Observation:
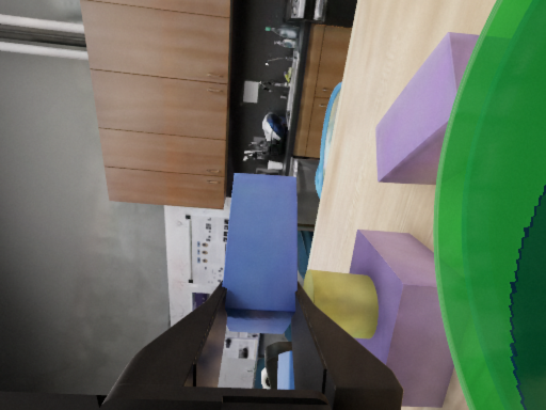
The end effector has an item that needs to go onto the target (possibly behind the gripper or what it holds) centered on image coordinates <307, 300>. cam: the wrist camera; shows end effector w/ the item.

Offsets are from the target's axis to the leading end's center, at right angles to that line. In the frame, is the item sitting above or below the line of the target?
Above
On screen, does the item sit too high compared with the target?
Yes
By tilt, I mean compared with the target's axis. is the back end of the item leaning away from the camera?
yes
